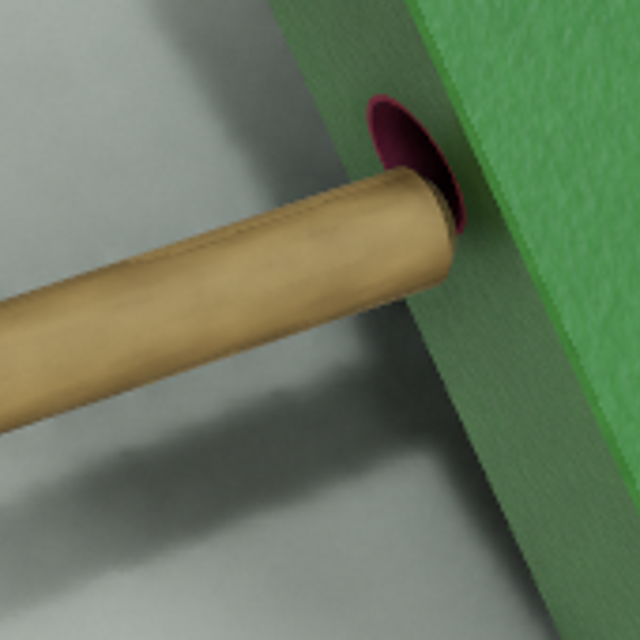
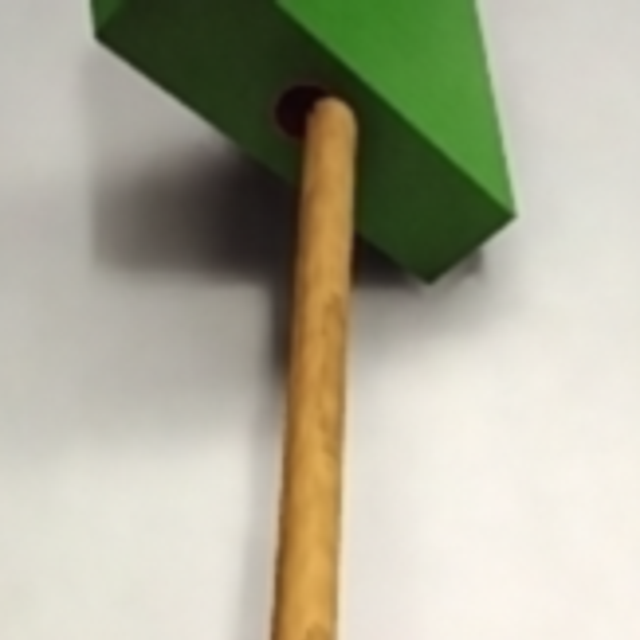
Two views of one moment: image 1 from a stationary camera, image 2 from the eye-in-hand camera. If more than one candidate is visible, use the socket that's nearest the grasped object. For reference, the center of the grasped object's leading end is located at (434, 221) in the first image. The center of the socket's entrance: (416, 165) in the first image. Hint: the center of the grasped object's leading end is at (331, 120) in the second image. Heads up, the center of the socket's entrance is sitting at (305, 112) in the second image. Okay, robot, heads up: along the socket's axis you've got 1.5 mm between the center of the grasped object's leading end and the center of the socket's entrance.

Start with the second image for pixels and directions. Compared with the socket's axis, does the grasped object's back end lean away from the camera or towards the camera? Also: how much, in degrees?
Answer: Towards, 11°
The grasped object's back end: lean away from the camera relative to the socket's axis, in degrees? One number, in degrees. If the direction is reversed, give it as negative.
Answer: -11
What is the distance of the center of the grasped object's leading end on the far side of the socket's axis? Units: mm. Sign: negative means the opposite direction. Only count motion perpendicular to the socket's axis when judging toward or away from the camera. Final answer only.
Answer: 0.5
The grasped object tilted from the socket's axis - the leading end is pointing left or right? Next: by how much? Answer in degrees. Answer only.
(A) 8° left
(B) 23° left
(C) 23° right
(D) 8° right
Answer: D
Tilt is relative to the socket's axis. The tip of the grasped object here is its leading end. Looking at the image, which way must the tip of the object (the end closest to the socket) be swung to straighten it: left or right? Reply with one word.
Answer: left
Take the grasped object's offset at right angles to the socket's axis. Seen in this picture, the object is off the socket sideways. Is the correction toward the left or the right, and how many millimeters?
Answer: Toward the left, 3.9 mm
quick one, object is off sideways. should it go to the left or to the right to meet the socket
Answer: to the left
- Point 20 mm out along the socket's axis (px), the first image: (165, 321)
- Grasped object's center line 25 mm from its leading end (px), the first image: (92, 336)
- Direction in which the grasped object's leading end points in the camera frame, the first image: [0.86, -0.29, 0.43]
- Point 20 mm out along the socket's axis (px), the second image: (320, 218)
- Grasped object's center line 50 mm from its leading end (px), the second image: (318, 352)
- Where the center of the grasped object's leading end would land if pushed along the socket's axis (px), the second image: (329, 112)
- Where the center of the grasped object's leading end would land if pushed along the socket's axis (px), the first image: (453, 209)
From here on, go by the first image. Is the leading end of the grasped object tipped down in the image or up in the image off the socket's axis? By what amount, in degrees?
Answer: Down, 12°
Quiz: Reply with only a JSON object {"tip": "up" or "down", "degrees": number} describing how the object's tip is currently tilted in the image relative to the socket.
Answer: {"tip": "down", "degrees": 12}
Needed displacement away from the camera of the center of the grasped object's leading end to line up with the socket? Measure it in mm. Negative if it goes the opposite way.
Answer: 1.5
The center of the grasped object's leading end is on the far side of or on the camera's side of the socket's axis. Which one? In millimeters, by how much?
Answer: Camera's side, 1.5 mm
